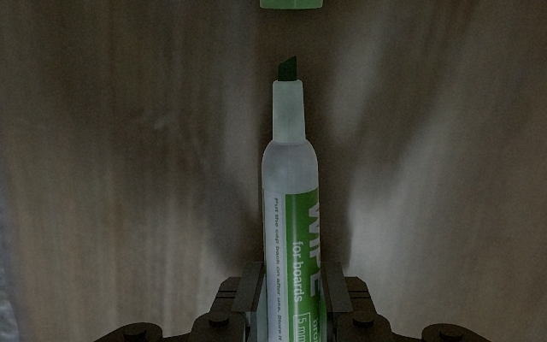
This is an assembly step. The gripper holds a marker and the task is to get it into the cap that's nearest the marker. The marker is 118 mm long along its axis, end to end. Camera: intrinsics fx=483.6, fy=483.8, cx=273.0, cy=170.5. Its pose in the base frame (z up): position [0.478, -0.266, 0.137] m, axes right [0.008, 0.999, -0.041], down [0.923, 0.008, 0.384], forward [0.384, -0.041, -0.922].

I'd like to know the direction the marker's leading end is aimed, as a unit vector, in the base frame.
[-0.99, -0.03, -0.10]

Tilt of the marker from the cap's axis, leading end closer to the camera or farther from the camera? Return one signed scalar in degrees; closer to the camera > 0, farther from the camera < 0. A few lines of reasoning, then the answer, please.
Leading end at (290, 55)
50 mm back along its center line: (294, 228)
If it were straight, that would be at (289, 221)
The difference has a component of 8.1 px closer to the camera
At about 1.61 px/mm, that's 8.1 / 1.61 = 5.0 mm
Its back end leans asin(5.0 / 50) = 6° that way, so its leading end points farther from the camera
Answer: -6

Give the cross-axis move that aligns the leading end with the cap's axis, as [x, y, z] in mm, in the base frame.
[0.0, 0.2, 2.6]

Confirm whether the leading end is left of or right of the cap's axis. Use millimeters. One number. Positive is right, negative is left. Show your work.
Leading end at (290, 55), cap at (291, 6)
Gap along the axis ≈ 12.5 mm
Pushed straight in, it lands at (290, 6)
Its miss has a component of 0.8 px left
Scale that way ≈ 3.93 px/mm
Offset = 0.8 / 3.93 = 0.2 mm
Answer: -0.2

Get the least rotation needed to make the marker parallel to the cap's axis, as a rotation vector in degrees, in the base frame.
[0, 6, -2]

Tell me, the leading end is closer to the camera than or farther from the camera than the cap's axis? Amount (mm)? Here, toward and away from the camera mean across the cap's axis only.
Hard to tell from this view: probably between 5.0 mm closer and 12.0 mm farther. A closer look or another angle would help.

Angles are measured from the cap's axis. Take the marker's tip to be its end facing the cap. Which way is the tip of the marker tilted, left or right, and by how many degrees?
Left, 2 degrees

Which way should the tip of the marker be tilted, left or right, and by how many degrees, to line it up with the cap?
Right, 2 degrees

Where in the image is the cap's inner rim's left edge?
(264, 6)

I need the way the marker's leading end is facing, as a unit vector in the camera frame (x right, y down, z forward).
[-0.03, -0.96, -0.28]

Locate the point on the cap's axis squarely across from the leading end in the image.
(290, 57)

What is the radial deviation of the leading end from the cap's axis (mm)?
2.7 mm
